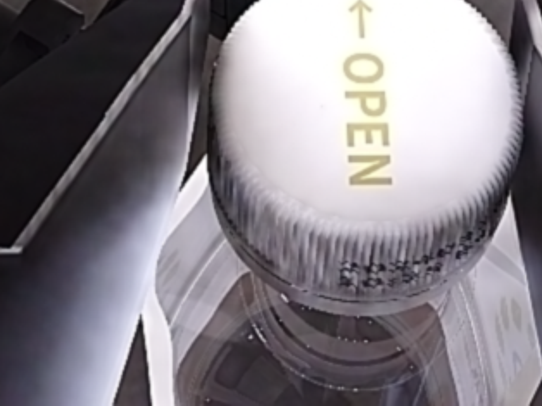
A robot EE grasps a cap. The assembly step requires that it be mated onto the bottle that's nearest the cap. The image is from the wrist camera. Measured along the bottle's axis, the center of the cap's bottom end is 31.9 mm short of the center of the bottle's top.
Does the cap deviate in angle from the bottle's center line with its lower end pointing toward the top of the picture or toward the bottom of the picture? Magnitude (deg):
14° down

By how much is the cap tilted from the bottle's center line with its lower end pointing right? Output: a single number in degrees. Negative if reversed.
-1

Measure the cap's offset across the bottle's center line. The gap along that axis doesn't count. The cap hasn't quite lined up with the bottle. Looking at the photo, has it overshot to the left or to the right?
It has overshot to the left.

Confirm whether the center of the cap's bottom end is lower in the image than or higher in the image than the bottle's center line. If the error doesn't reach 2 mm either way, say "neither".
neither

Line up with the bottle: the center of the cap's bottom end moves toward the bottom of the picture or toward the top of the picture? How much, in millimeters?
1.5 mm up

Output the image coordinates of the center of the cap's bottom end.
(357, 170)

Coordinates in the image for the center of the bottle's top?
(363, 233)

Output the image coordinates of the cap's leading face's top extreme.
(354, 46)

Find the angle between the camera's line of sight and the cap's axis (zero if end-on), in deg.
30

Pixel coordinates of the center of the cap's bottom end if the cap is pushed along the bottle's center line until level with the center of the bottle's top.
(343, 246)

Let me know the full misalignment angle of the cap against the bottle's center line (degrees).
14

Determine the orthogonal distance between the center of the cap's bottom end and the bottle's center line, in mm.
2.9
